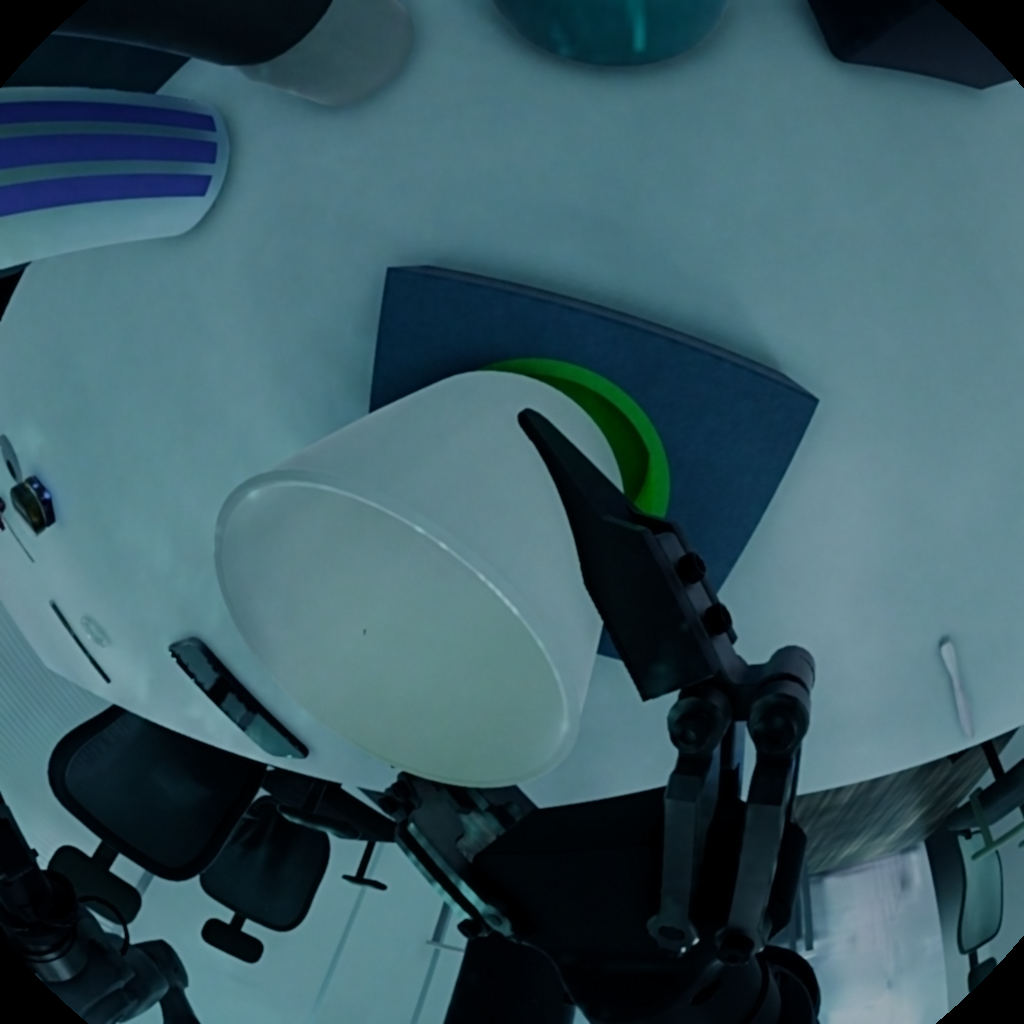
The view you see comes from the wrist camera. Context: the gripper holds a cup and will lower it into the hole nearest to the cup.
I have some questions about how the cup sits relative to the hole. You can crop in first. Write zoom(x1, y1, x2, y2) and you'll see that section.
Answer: zoom(250, 250, 760, 760)
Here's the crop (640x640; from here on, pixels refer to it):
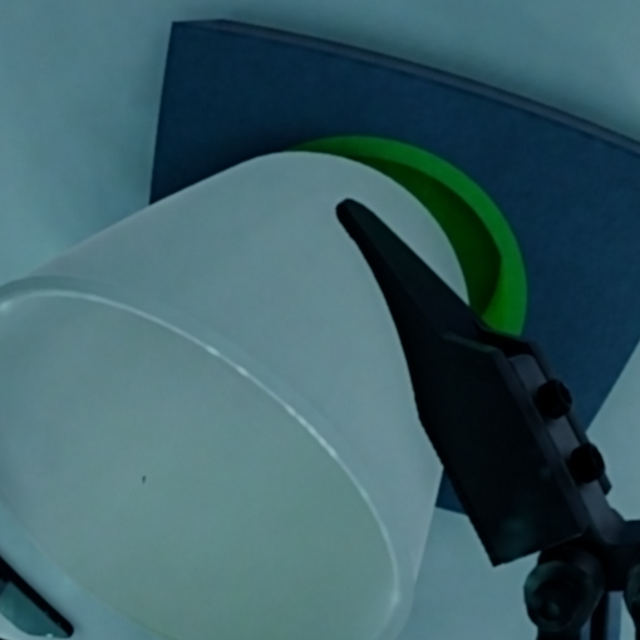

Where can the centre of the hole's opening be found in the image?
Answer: (358, 301)

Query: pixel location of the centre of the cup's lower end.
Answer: (316, 299)

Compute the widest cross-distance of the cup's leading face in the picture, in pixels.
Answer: 297 px

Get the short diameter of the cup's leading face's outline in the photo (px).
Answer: 251 px

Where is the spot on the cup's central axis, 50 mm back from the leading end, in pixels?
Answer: (223, 421)

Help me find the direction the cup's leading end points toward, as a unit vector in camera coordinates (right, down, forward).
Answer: [0.32, -0.48, 0.82]

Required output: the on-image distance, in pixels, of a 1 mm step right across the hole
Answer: 3.7

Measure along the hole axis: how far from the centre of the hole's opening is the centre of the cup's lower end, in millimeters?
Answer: 12 mm

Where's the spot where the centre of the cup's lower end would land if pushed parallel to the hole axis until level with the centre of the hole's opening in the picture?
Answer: (326, 280)

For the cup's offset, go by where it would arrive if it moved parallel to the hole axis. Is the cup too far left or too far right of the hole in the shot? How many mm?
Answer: Left, 10 mm

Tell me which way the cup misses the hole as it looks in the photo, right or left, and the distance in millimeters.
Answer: Left, 10 millimeters

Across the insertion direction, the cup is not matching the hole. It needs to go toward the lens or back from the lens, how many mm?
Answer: Back from the lens, 2 mm.

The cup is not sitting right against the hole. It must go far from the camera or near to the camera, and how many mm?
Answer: Far from the camera, by 2 mm.

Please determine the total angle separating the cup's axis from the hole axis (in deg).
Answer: 6.9°
